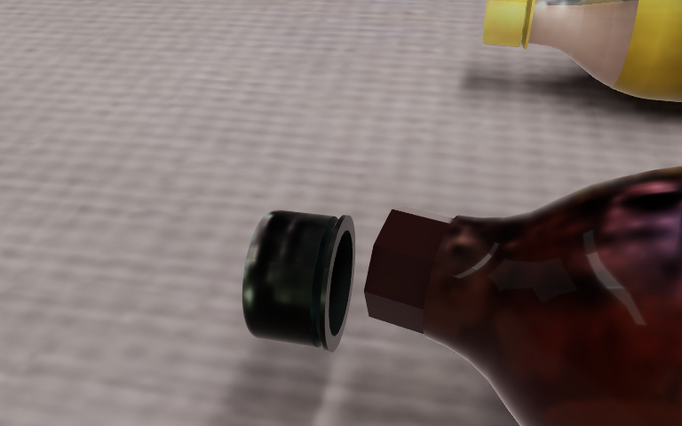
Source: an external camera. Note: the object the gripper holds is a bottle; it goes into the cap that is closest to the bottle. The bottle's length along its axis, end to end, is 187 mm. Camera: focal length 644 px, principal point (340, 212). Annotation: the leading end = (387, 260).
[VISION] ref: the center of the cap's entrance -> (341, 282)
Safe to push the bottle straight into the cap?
Not yet. Swing the bottle's back end 8° up in the image and 10° away from the camera, pivoting on its leading end. Shift the bottle 5.8 mm down in the image and 6.5 mm away from the camera. Then guide it straight in.

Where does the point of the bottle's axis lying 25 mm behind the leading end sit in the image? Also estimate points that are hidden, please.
(509, 294)

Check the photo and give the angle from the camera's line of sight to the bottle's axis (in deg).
73

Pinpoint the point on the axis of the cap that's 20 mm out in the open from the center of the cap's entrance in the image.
(434, 294)

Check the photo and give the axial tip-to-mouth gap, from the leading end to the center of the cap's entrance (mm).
10.1

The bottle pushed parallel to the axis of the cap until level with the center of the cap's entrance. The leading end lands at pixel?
(339, 254)
